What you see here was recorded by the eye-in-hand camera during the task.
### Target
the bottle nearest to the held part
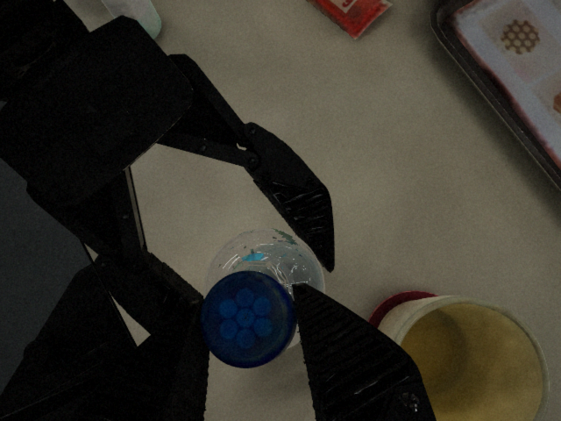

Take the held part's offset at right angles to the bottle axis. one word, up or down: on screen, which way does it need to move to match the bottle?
up

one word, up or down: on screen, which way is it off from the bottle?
down

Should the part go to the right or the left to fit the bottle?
It should go to the left.

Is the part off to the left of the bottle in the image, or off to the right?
It's off to the right.

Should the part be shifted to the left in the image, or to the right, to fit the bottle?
It should be shifted to the left.

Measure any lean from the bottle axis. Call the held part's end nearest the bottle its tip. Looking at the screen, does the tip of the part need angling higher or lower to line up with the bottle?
Higher

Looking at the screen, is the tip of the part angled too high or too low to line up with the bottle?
Too low

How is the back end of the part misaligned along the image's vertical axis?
Tilted up
